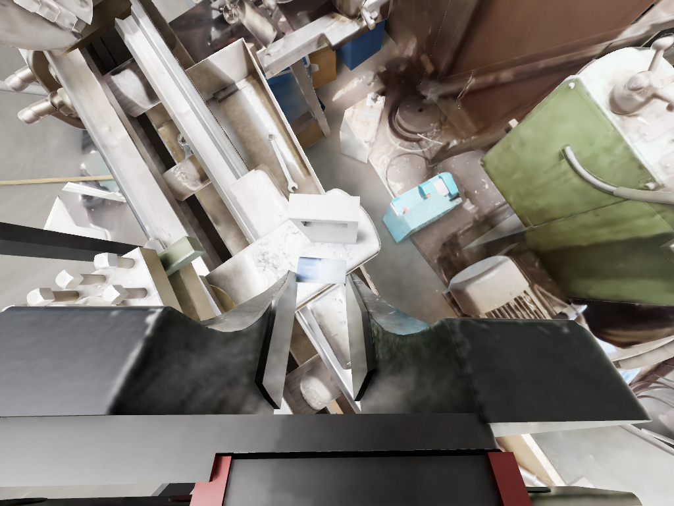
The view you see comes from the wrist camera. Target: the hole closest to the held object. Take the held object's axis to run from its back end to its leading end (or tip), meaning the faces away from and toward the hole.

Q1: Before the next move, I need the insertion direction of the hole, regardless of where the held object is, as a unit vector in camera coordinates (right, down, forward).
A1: [0.07, -0.99, 0.12]
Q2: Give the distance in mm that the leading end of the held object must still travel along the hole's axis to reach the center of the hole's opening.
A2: 23.6 mm
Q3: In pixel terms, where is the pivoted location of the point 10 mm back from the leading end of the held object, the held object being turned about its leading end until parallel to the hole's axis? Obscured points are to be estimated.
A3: (321, 275)
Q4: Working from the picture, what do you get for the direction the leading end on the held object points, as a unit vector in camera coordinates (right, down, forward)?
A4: [0.07, -0.99, 0.09]
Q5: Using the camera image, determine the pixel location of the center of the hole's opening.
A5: (325, 225)
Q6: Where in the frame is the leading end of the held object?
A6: (322, 258)
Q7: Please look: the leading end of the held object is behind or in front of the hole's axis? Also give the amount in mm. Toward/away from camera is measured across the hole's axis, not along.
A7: Can't tell exactly from this view: probably between 14.0 mm in front and 2.0 mm in front. A closer look or another angle would help.
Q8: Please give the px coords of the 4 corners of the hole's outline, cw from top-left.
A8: (300, 221), (347, 223), (347, 228), (304, 226)
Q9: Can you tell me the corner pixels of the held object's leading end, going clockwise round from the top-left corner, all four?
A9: (297, 256), (347, 259), (344, 261), (299, 257)
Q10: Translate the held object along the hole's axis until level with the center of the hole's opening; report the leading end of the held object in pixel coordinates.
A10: (325, 220)
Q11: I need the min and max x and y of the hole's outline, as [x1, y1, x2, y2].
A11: [300, 221, 347, 228]
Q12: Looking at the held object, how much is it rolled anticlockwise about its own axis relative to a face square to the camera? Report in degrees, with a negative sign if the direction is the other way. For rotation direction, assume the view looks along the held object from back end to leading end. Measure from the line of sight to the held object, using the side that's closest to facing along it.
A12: 0
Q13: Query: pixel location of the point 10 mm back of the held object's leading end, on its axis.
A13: (321, 275)
